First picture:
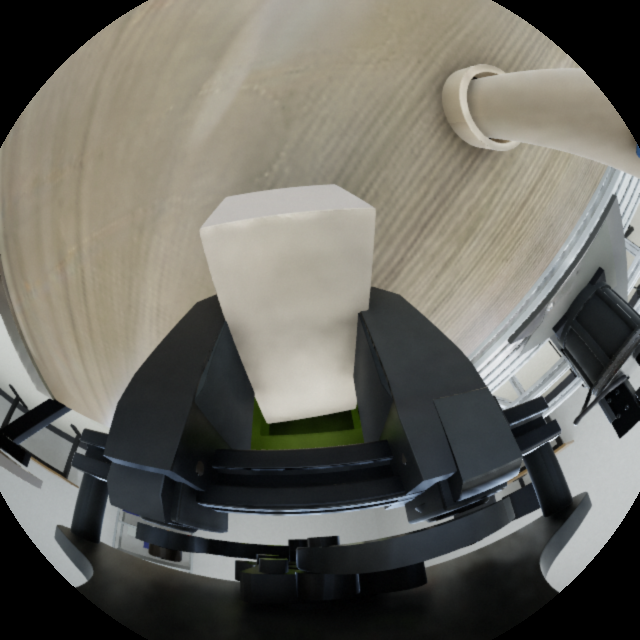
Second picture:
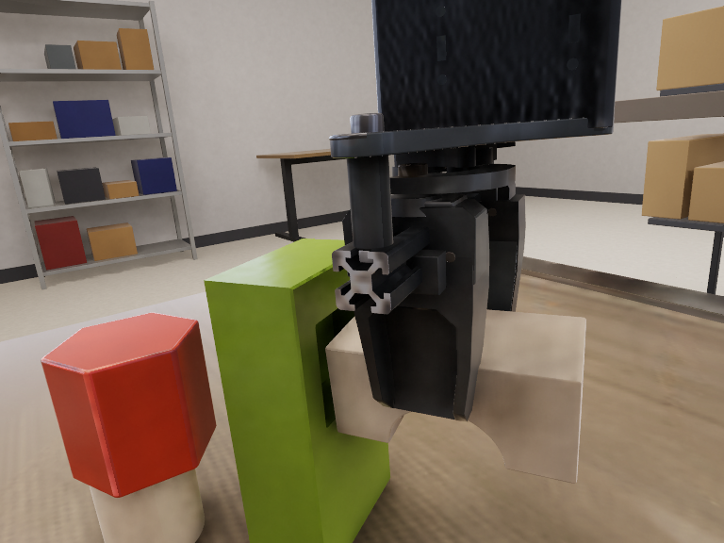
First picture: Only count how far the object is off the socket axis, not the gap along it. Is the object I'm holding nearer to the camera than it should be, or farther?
It's farther than it should be.

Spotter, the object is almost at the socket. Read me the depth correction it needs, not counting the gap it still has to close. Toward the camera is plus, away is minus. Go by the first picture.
+3.4 mm

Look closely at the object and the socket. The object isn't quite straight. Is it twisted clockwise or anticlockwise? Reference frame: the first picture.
anticlockwise

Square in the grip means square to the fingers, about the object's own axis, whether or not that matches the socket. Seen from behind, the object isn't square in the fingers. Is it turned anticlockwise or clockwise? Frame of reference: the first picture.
anticlockwise

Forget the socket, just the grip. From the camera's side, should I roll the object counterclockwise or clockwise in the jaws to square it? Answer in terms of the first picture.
clockwise
